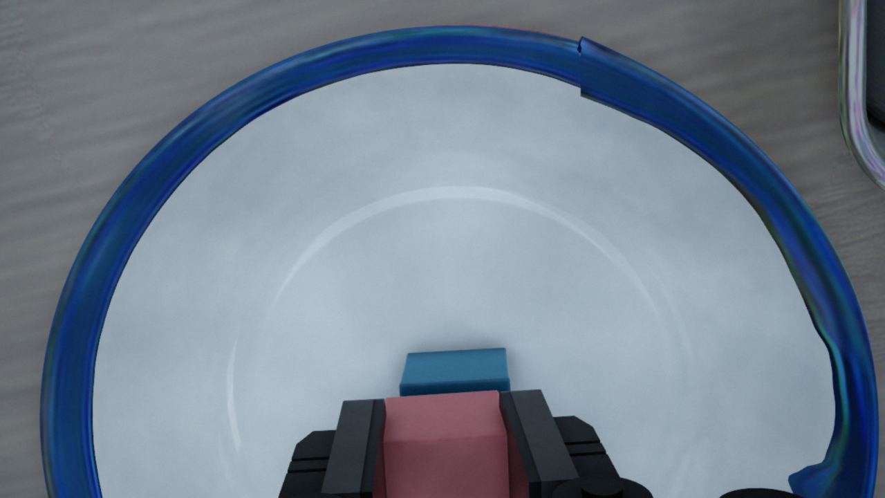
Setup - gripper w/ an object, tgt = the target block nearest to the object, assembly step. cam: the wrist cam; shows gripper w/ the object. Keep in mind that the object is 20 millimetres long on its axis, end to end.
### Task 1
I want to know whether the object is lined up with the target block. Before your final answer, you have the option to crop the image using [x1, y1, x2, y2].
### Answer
[280, 238, 540, 498]
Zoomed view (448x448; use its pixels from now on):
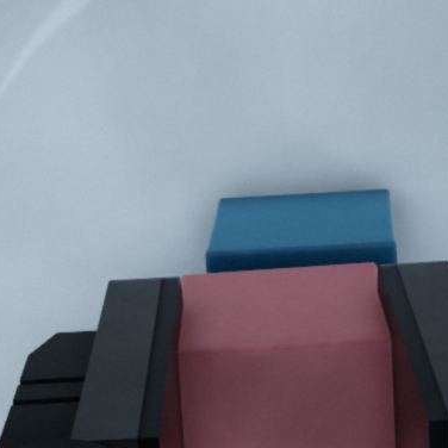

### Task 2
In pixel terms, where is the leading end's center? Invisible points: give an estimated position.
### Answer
(284, 357)

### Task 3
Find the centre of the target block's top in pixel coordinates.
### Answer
(306, 339)

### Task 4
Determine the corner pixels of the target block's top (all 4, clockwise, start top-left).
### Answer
(203, 252), (397, 241), (407, 424), (218, 433)

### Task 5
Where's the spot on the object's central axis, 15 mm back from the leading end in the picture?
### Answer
(287, 420)

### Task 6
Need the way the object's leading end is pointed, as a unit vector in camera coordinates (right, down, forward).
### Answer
[-0.02, -0.19, 0.98]

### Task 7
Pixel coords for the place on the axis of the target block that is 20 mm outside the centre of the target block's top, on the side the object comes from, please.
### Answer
(302, 420)

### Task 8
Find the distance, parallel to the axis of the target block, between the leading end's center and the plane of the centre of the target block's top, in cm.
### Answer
0.30 cm

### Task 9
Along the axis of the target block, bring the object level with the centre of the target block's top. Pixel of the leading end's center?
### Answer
(285, 346)

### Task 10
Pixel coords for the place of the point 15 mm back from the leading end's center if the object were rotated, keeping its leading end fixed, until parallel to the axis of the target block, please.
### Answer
(279, 419)

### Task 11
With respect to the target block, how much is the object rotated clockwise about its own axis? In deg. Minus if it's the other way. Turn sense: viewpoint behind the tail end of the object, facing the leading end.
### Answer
0

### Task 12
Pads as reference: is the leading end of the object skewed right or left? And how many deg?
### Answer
1° right

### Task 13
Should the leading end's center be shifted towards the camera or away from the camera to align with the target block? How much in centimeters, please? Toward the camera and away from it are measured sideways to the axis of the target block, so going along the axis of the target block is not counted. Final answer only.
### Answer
0.10 cm towards

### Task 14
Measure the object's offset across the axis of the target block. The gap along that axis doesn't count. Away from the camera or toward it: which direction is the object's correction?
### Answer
Toward the camera.

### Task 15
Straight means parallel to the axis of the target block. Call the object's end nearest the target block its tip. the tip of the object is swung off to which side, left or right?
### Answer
left

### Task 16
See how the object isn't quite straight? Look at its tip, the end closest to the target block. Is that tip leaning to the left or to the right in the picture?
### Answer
Left

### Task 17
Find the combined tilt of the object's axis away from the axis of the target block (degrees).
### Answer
3
